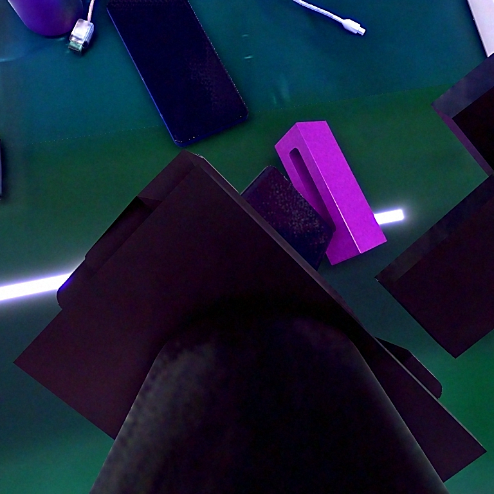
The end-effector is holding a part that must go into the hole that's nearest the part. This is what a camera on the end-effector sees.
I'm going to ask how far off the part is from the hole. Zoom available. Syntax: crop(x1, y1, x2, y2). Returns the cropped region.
crop(210, 130, 360, 280)
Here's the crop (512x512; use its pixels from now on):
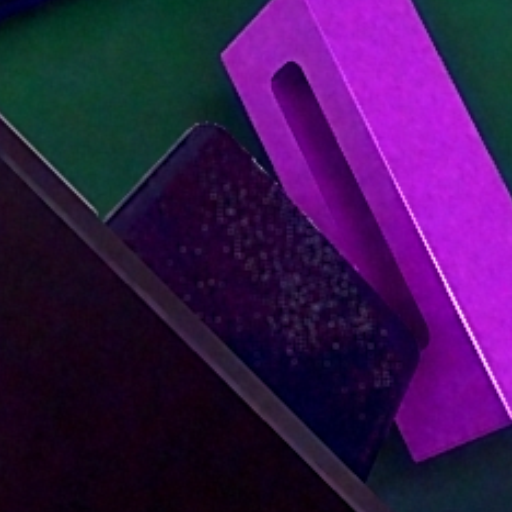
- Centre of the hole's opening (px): (348, 207)
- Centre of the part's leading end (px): (311, 239)
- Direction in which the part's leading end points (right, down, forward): [0.44, -0.59, 0.67]
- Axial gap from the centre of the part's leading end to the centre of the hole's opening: 18.1 mm
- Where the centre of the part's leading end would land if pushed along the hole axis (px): (364, 224)
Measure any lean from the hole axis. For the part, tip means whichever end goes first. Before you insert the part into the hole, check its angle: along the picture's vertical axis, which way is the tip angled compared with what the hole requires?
Up
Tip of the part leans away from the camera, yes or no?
Yes
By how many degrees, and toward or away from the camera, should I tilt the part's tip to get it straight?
16 degrees, toward the camera.
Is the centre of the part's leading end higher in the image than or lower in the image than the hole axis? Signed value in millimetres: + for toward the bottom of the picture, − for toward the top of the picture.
4.9
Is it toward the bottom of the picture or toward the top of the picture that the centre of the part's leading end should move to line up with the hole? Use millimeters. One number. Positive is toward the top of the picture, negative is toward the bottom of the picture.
4.9
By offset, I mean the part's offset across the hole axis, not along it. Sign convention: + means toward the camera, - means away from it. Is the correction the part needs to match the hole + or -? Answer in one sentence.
The correction is -.
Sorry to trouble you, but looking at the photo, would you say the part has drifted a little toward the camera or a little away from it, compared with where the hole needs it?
toward
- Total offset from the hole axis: 6.0 mm
